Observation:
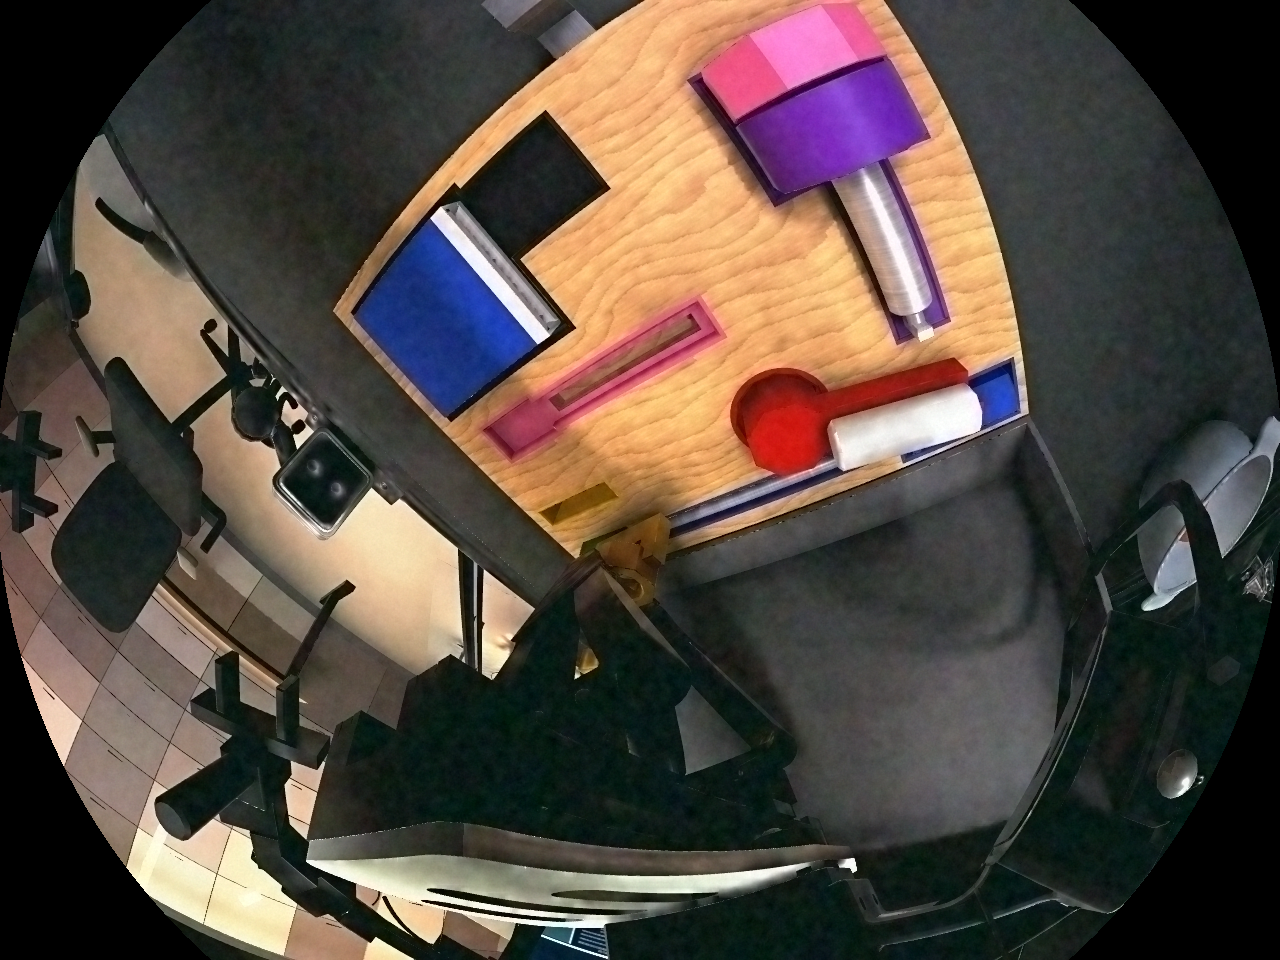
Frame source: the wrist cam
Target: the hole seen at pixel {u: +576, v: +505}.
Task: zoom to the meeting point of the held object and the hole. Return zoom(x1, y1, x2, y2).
zoom(470, 390, 790, 710)
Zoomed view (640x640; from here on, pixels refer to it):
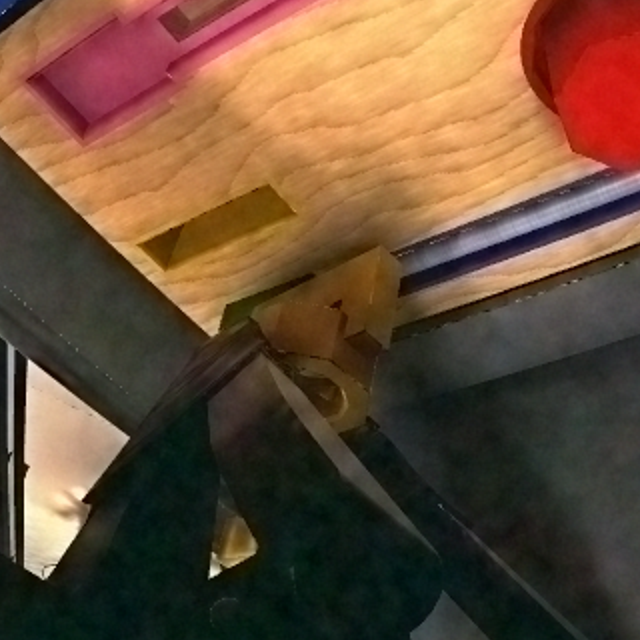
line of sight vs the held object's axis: 48.6°
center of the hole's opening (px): (213, 231)
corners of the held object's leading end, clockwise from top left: (253, 306), (381, 243), (404, 265), (275, 325)
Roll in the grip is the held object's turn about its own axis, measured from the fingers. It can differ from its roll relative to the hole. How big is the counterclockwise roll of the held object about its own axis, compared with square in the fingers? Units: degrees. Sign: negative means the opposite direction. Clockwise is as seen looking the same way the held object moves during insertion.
4.9
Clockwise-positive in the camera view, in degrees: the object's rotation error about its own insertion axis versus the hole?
-5.9°
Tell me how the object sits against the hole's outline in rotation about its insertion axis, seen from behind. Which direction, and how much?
Counterclockwise, 5.9 degrees
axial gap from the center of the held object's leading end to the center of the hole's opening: 9.9 mm
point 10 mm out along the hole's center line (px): (201, 264)
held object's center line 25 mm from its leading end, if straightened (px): (303, 385)
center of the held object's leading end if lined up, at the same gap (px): (201, 264)
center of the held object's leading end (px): (325, 287)
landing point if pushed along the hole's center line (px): (332, 253)
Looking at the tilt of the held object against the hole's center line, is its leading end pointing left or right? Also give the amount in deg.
right, 1.0°
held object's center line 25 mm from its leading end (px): (300, 384)
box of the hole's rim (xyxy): [138, 185, 297, 271]
